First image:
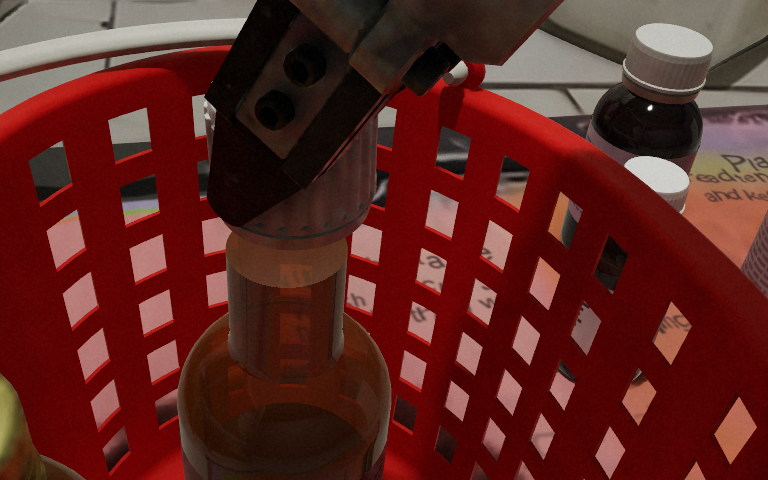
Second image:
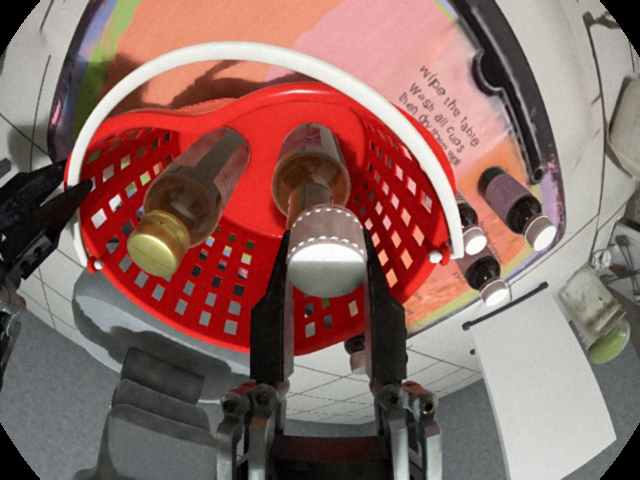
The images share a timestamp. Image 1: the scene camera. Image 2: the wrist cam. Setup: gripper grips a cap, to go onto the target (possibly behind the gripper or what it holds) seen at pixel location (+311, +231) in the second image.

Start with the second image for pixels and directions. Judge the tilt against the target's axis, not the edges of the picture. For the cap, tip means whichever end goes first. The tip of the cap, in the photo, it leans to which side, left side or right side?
right

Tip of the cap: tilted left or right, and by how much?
Right by 3°

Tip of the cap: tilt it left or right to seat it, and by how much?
Left by 3°

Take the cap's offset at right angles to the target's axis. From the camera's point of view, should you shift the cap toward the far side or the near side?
The far side

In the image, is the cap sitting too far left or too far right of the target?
Right

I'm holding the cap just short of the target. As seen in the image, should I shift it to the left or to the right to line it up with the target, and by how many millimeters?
To the left, 7 mm

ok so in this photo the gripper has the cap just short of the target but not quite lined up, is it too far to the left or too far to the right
too far to the right
